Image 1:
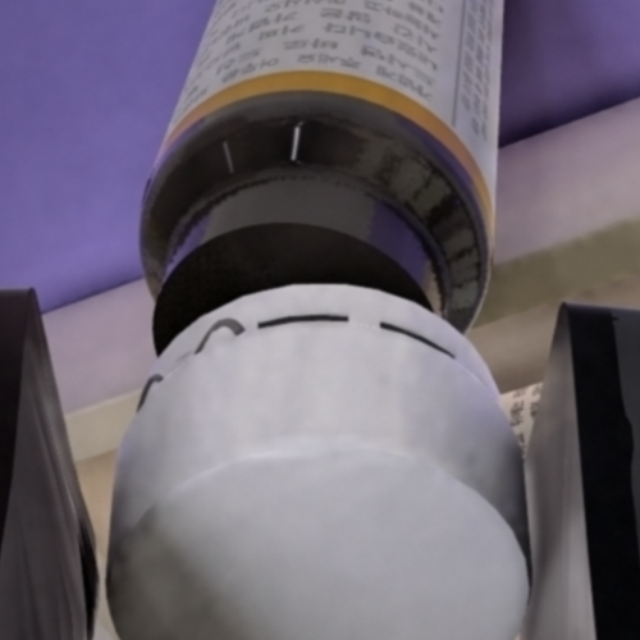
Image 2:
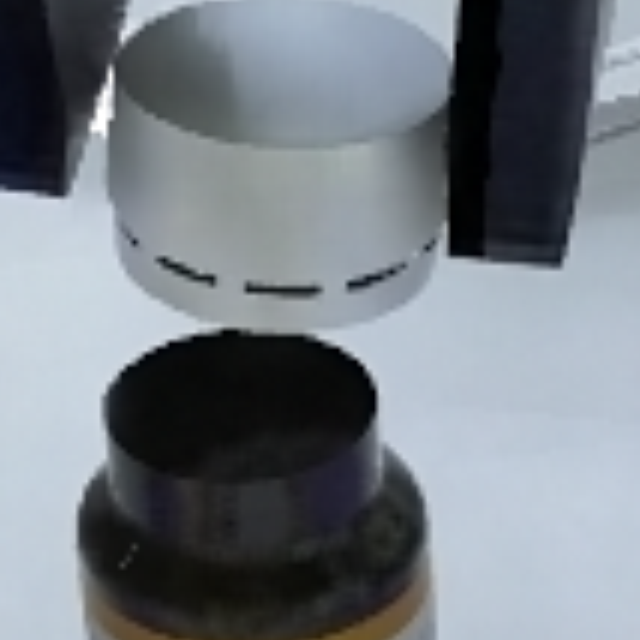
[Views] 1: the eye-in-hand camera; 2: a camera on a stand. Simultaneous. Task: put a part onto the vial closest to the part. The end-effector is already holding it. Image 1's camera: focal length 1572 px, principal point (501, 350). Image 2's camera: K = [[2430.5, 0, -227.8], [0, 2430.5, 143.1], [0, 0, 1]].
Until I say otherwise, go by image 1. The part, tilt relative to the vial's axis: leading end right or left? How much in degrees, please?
6° left

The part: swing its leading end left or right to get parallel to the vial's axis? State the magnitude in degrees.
6° right

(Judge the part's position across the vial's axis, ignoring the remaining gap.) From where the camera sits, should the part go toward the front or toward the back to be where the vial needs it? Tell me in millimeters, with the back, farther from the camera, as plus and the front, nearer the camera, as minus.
+2.6 mm
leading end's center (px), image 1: (322, 430)
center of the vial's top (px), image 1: (297, 345)
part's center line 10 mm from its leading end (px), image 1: (322, 555)
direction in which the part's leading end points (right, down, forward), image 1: [-0.09, -0.61, 0.79]
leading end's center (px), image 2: (274, 246)
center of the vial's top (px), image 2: (238, 401)
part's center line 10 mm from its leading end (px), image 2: (280, 113)
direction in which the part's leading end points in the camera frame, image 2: [0.06, 0.87, 0.49]
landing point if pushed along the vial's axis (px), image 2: (285, 384)
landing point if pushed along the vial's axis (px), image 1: (341, 319)

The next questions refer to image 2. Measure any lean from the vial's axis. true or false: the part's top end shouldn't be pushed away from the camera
false

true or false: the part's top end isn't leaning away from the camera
true
